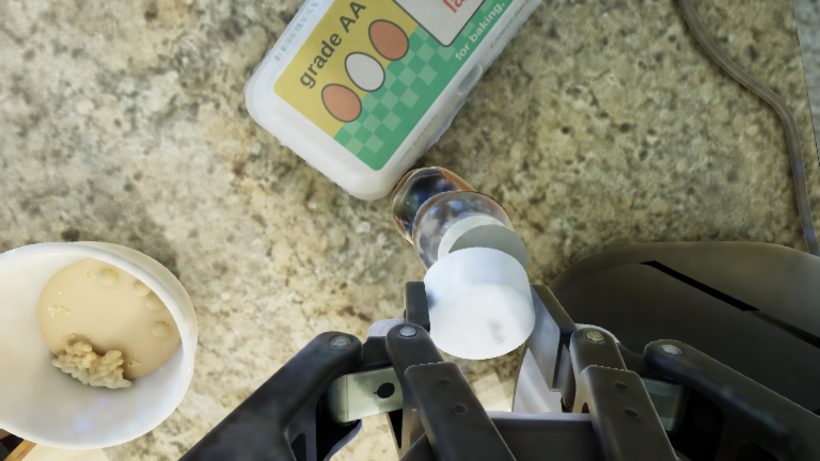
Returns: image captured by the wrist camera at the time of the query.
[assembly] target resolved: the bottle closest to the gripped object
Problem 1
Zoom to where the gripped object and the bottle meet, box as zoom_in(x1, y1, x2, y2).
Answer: zoom_in(370, 200, 570, 400)
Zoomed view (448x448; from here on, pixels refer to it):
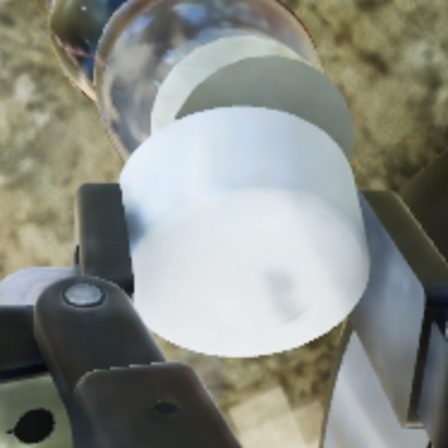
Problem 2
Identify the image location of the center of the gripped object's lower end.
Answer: (233,198)
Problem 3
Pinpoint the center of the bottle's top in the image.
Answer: (261,148)
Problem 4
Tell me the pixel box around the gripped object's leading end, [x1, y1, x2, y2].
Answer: [115, 105, 353, 280]
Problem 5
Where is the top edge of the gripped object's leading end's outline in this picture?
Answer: (243,105)
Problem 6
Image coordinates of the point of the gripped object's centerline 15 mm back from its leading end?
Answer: (242,261)
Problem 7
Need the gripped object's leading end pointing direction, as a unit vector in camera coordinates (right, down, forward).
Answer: [0.02, -0.57, 0.82]
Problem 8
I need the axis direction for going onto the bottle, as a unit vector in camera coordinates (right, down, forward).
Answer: [-0.12, -0.25, 0.96]
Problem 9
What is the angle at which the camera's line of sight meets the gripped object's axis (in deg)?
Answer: 43°
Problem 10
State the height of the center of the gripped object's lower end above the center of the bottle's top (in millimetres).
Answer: 10.7 mm
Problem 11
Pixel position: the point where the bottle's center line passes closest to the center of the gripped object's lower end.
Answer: (279,168)
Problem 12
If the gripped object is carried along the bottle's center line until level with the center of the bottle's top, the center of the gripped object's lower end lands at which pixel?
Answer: (218,177)
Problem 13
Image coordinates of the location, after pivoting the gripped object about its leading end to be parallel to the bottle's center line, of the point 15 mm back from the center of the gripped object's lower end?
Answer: (258,234)
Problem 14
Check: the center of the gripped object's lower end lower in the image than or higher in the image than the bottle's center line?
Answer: Lower
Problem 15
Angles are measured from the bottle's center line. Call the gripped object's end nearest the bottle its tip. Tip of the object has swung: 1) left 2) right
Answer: 2
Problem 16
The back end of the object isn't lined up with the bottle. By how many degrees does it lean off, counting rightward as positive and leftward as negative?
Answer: -8°
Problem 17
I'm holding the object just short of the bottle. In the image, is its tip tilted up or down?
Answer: Up
